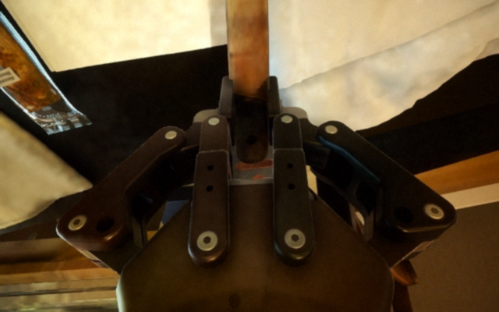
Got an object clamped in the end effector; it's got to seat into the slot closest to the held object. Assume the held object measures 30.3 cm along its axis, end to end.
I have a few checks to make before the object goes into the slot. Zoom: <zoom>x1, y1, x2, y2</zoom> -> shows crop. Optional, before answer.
<zoom>160, 40, 320, 200</zoom>
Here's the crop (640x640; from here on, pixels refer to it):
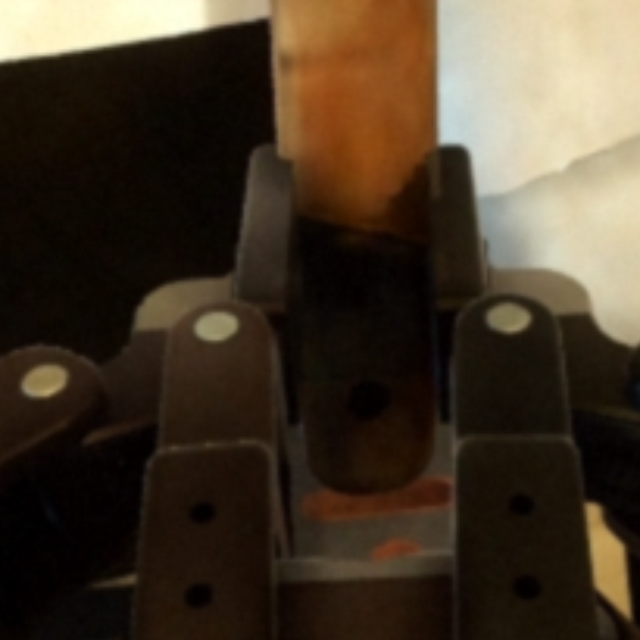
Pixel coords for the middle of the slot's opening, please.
(385, 496)
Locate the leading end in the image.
(370, 483)
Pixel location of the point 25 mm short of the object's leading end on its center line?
(365, 365)
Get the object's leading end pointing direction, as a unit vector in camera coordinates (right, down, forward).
[0.04, 0.78, 0.62]
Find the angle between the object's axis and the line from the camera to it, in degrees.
51
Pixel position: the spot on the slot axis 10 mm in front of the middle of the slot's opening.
(384, 453)
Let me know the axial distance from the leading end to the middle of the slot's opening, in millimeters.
1.4
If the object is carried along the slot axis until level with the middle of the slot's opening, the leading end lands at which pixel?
(370, 489)
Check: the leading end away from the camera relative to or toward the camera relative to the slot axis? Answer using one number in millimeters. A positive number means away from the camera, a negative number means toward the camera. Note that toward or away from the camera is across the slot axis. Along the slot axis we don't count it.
2.2
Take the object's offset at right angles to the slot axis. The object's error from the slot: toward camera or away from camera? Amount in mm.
Away from camera, 2.2 mm.
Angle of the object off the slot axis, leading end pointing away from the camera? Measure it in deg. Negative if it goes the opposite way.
-1
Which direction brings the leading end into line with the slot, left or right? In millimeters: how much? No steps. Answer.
2.6 mm right
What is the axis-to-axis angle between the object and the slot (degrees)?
1
